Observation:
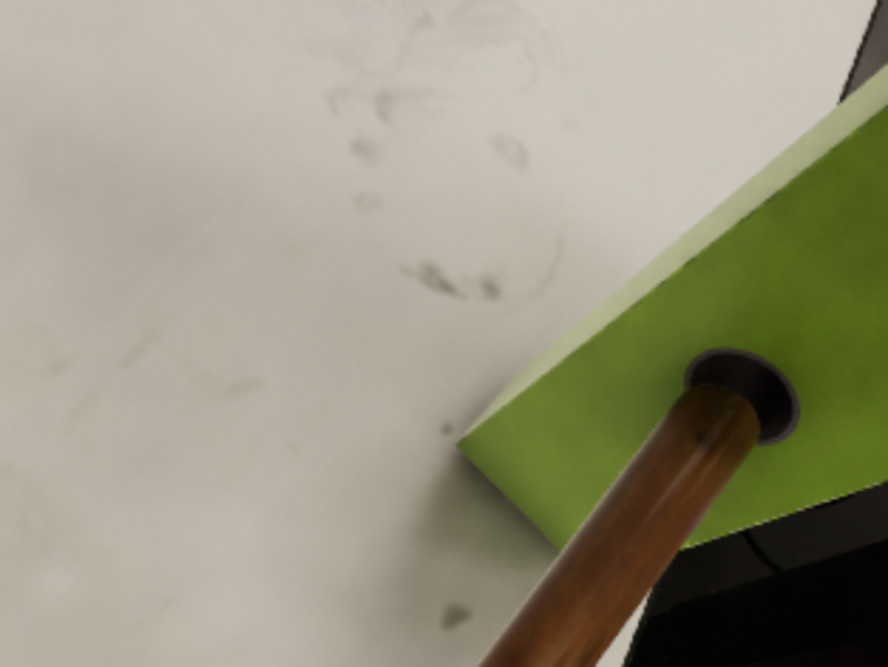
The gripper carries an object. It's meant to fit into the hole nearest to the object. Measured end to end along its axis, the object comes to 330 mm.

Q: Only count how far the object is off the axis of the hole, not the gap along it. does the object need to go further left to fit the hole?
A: no
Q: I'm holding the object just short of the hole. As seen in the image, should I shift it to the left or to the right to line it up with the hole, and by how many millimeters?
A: To the right, 0.9 mm
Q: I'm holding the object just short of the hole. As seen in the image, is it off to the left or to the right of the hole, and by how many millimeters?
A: To the left, 0.9 mm
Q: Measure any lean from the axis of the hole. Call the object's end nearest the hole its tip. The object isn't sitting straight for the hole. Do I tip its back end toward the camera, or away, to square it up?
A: Away
